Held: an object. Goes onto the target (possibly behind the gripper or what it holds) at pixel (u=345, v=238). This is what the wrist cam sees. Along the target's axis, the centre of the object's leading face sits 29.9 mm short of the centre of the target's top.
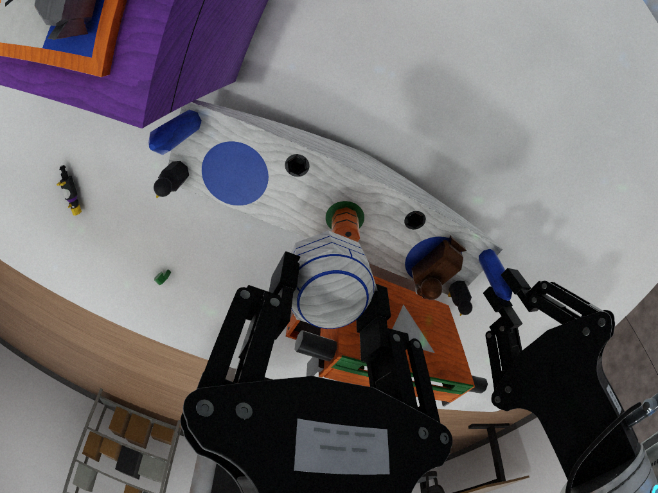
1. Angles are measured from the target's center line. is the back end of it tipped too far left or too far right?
right
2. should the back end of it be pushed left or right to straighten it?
left
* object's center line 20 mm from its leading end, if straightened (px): (324, 301)
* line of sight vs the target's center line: 36°
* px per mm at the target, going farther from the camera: 1.4
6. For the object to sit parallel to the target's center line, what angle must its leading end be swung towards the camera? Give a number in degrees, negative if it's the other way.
12
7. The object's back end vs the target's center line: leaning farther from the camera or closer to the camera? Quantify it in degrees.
12° closer
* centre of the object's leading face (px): (325, 270)
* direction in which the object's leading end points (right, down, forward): [-0.12, -0.44, 0.89]
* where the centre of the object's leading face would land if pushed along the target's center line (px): (328, 233)
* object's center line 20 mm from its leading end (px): (331, 293)
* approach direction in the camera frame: [0.03, -0.61, 0.79]
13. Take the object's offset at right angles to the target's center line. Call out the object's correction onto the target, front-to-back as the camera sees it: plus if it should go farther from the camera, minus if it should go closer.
+3 mm
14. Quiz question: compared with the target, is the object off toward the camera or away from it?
Toward it
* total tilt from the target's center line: 15°
